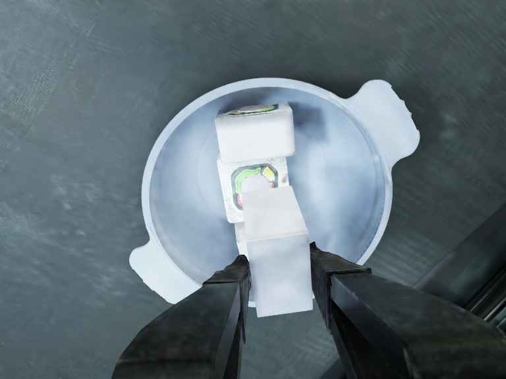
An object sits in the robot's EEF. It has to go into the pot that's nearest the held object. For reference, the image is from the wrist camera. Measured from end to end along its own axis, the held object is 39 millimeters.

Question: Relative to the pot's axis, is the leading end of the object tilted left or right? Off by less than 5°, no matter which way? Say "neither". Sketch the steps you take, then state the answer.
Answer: Leading end at (269, 222)
30 mm back along its center line: (278, 264)
If it were straight, that would be at (276, 256)
The difference has a component of 0.3 px right
At about 2.6 px/mm, that's 0.3 / 2.6 = 0.1 mm
Its back end leans asin(0.1 / 30) = 0° that way
Final answer: neither
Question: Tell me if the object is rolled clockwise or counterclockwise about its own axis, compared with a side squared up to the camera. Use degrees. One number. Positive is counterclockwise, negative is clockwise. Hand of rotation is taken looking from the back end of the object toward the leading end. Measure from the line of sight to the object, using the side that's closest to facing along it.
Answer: -5
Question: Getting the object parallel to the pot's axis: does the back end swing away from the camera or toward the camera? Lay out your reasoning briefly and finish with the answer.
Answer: If it were straight, the object would be seen about 26° from end-on
It's seen about 33° from end-on
Its back end leans 33 - 26 = 7° away from the camera, so its leading end points toward the camera
Final answer: Toward
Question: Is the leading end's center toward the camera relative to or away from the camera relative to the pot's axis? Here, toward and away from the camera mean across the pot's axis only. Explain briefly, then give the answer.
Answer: Leading end at (269, 222), pot at (268, 206)
Gap along the axis ≈ 11.6 mm
Pushed straight in, it lands at (267, 212)
Its miss has a component of 5.8 px away from the camera
Scale that way ≈ 1.88 px/mm
Offset = 5.8 / 1.88 = 3.1 mm
Final answer: Away
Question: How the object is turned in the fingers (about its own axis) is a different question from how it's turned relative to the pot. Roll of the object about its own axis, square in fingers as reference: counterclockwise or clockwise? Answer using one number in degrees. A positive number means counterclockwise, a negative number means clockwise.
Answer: 3
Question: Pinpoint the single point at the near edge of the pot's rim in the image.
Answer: (244, 87)
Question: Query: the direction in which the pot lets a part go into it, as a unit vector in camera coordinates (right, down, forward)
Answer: [-0.04, -0.35, 0.94]
